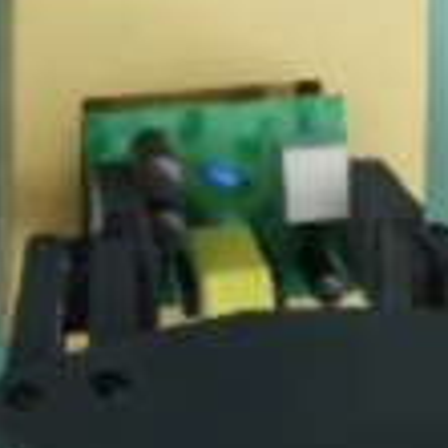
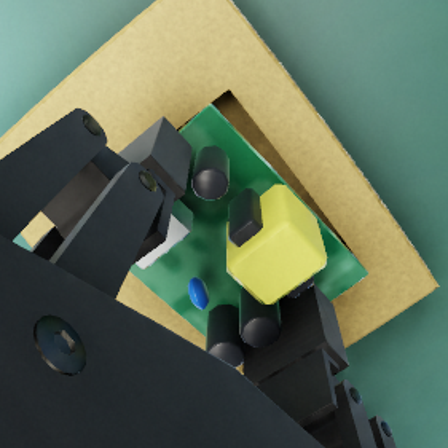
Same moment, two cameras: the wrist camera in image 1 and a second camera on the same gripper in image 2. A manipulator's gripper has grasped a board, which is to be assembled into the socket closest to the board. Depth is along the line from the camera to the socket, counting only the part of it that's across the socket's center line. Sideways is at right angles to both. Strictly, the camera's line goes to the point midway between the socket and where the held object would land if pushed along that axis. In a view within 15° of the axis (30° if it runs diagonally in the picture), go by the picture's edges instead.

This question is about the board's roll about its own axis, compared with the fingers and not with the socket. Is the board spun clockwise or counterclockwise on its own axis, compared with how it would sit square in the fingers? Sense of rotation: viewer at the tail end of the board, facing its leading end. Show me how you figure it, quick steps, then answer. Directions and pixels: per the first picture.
Across its leading end, its midline runs from (88, 210) to (348, 191)
Square in the fingers, that would run from (88, 203) to (348, 198)
So it's rolled about 3° counterclockwise
Final answer: counterclockwise

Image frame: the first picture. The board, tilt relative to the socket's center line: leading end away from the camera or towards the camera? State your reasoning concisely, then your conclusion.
If it were straight, the board would be seen about 35° from end-on
It's seen about 26° from end-on
Its tail end leans 35 - 26 = 9° towards the camera, so its leading end points away from the camera
Final answer: away

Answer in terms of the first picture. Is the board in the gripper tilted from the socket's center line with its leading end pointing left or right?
right

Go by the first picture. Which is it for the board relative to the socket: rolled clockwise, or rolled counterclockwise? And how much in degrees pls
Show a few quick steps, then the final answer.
Across its leading end, its midline runs from (88, 210) to (348, 191)
Matched to the socket, that would run from (88, 201) to (348, 200)
So it's rolled about 4° counterclockwise
Final answer: counterclockwise, 4°

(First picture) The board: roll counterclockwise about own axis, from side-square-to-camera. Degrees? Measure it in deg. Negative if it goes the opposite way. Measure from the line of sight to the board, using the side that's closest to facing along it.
-21

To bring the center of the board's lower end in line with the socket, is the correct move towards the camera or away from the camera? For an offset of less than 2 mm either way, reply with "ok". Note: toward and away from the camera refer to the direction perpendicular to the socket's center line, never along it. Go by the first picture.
ok
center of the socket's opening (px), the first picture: (203, 184)
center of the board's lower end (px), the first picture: (218, 200)
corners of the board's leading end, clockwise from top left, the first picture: (82, 111), (342, 93), (354, 290), (94, 309)
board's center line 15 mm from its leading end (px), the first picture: (237, 240)
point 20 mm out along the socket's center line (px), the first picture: (248, 238)
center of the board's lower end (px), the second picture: (226, 247)
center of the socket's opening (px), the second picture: (231, 234)
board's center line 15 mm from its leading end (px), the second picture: (225, 290)
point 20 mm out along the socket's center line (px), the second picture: (221, 268)
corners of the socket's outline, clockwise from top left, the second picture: (95, 194), (229, 88), (367, 272), (232, 359)
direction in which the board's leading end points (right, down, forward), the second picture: [0.03, -0.41, 0.91]
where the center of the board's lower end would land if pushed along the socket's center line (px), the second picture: (229, 235)
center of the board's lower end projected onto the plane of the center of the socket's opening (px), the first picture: (202, 181)

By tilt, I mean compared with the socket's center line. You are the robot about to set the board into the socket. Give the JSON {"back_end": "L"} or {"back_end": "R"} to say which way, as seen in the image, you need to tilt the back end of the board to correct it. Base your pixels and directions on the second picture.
{"back_end": "L"}

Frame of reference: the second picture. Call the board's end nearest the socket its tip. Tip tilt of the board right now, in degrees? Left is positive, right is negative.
+8°
